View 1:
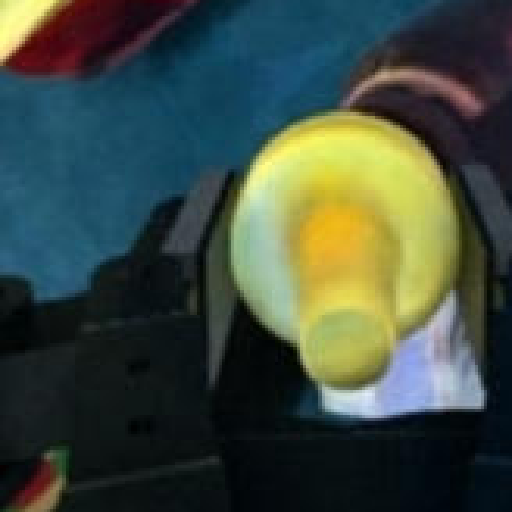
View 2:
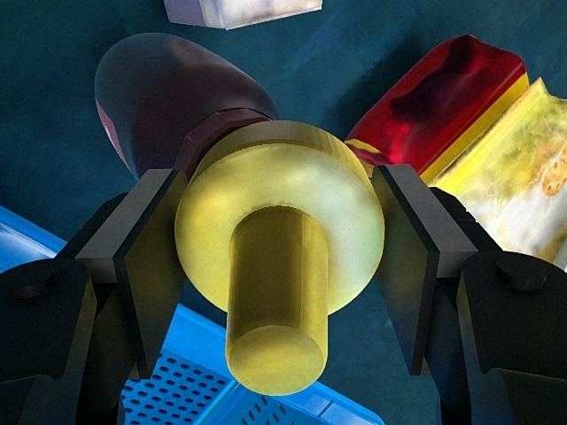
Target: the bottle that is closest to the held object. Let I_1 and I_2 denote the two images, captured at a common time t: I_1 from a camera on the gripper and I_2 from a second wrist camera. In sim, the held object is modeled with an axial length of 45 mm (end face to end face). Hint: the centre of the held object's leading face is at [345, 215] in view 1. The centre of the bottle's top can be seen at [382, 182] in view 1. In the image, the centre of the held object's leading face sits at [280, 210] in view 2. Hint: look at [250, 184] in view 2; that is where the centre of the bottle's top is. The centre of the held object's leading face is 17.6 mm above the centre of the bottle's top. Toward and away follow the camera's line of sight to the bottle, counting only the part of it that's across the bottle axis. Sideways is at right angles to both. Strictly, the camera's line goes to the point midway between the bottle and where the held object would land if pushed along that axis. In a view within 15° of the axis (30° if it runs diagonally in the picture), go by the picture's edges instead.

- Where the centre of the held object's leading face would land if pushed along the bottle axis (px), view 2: [251, 184]
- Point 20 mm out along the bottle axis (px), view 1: [341, 220]
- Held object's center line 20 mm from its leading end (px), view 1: [346, 265]
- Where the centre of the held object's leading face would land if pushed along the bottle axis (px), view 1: [381, 182]
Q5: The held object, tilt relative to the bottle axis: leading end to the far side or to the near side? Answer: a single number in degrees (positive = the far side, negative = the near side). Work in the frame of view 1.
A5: 18.7
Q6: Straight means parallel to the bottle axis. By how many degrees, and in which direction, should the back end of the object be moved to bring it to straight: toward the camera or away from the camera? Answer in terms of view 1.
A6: 18.7°, away from the camera
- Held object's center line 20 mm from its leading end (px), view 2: [279, 259]
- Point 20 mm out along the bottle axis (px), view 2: [283, 215]
